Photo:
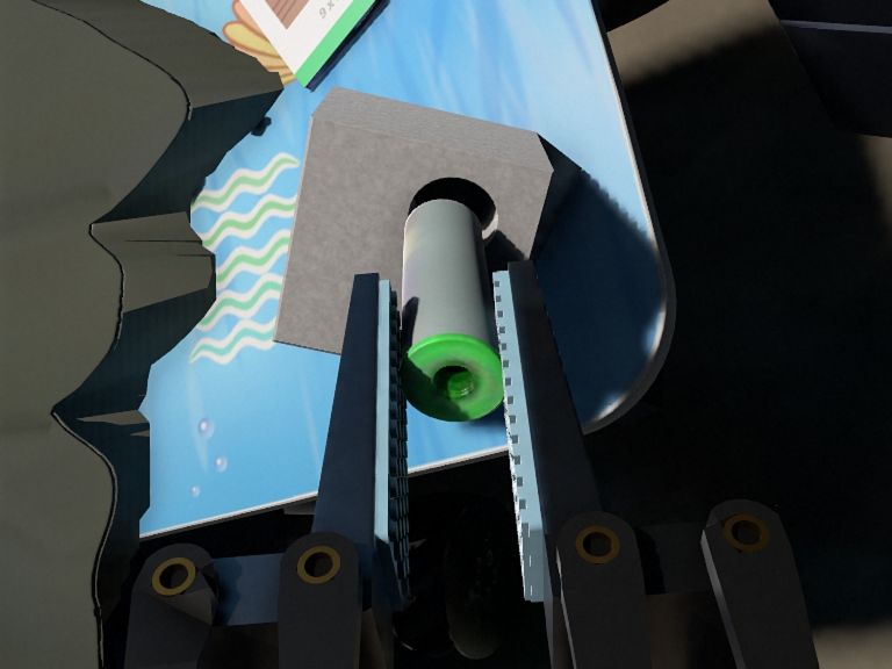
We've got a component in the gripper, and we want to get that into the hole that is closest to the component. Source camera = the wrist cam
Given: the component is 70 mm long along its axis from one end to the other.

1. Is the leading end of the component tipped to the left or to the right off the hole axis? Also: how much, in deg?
1° left
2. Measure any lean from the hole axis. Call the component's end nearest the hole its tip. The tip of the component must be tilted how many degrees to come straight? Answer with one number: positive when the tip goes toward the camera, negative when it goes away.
-8°
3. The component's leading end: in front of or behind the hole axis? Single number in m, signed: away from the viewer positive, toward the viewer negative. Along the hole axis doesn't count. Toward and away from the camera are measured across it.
0.002
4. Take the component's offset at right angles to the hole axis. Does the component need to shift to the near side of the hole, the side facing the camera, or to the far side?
near
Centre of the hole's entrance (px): (453, 218)
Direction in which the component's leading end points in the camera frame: [-0.02, -0.51, 0.86]
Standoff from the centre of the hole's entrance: 0.004 m
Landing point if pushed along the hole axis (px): (443, 225)
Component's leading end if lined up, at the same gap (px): (453, 222)
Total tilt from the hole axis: 8°
